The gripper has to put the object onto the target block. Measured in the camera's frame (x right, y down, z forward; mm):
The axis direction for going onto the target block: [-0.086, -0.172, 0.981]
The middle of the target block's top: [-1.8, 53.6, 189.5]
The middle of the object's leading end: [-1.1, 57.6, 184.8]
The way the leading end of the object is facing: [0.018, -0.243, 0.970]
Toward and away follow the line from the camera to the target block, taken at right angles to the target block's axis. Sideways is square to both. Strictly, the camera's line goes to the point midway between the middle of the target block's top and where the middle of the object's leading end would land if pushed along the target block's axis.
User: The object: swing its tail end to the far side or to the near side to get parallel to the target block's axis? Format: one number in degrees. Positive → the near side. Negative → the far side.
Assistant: 3.2
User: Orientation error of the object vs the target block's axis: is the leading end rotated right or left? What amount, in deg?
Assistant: 6.5° right
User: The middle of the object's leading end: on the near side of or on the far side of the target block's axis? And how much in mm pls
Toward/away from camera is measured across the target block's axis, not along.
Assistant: 3.1 mm to the far side
